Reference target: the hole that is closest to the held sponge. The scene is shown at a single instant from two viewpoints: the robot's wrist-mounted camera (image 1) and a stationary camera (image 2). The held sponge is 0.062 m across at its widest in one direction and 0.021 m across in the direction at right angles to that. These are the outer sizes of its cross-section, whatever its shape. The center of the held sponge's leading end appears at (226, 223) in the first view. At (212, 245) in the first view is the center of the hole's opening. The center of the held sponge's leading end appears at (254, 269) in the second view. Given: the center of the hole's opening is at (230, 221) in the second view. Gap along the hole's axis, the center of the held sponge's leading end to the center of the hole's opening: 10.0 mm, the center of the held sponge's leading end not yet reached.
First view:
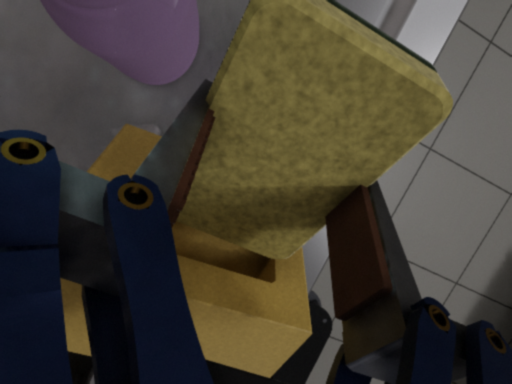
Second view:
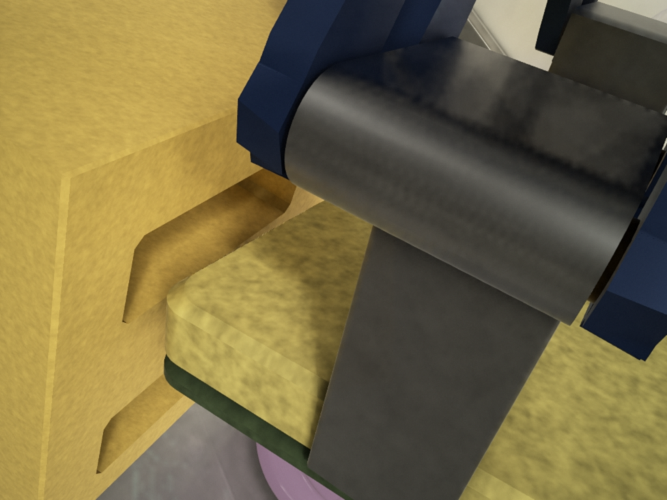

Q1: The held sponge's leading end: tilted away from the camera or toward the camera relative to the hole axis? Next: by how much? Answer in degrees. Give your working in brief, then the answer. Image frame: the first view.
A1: If it were straight, the held sponge would be seen about 49° from end-on
It's seen about 41° from end-on
Its back end leans 49 - 41 = 8° toward the camera, so its leading end points away from the camera
=> Away, 8°
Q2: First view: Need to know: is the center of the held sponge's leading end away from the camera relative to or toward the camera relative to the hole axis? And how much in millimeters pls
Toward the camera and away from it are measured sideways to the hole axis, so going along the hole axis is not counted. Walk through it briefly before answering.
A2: The first view: leading end at (226, 223), hole at (212, 245)
The second view: leading end at (254, 269), hole at (230, 221)
Let g be the gap along the axis, d the offset away from the first view's camera, and s the offset to the right in the first view
s ≈ 1.1 mm
In the first view it looks 11.6 mm out along the axis: 0.71 g + 0.71 d = 11.6
In the second view it looks 6.2 mm across the axis (down is positive): 0.89 d + 0.46 s = 6.2
Solving: g = 9.9 mm, d = 6.4 mm
=> Away, 6.4 mm
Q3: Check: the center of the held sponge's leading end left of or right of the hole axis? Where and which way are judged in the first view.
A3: Right
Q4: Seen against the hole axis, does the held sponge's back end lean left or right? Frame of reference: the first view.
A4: Right
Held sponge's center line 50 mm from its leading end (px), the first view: (281, 149)
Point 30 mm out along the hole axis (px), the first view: (235, 198)
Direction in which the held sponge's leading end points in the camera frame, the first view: [-0.45, 0.59, 0.67]
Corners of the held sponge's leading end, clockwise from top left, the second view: (160, 285), (328, 192), (315, 259), (157, 369)
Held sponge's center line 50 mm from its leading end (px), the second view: (462, 377)
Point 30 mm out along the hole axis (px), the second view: (344, 292)
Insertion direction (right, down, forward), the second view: [-0.84, -0.51, 0.21]
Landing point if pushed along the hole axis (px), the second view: (217, 246)
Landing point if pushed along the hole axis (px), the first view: (218, 238)
